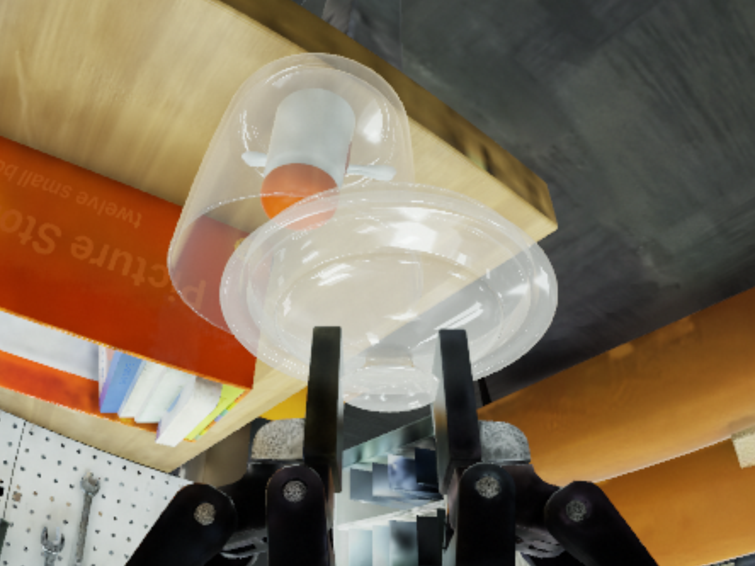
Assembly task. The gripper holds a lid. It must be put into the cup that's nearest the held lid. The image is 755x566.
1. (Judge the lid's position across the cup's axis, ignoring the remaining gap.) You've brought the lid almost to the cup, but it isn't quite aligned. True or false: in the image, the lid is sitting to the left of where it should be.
False
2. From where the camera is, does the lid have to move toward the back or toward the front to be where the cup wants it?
back
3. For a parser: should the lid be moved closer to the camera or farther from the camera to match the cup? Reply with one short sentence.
It should be moved farther from the camera.
